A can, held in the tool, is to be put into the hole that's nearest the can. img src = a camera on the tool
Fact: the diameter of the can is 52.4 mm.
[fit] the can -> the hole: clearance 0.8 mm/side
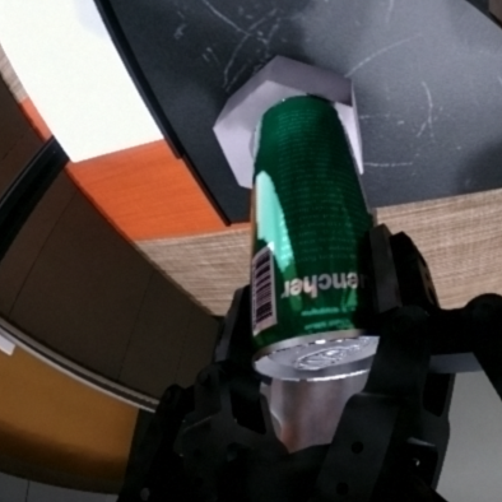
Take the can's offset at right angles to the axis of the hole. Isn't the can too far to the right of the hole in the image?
Yes
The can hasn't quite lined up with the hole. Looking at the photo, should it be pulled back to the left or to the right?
It should be pulled back to the left.
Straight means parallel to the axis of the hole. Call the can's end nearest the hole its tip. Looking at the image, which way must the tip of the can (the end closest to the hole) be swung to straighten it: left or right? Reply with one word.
right
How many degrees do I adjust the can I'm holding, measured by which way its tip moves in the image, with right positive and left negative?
10°
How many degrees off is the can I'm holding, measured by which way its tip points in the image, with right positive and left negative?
-10°
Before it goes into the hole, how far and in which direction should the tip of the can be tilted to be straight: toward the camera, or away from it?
3° toward the camera
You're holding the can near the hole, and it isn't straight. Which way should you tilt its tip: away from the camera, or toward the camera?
toward
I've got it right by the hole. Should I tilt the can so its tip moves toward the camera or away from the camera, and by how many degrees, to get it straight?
Tip toward the camera, 3°
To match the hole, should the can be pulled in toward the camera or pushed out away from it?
Pushed out
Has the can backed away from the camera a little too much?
No
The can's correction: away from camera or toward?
Away from the camera.
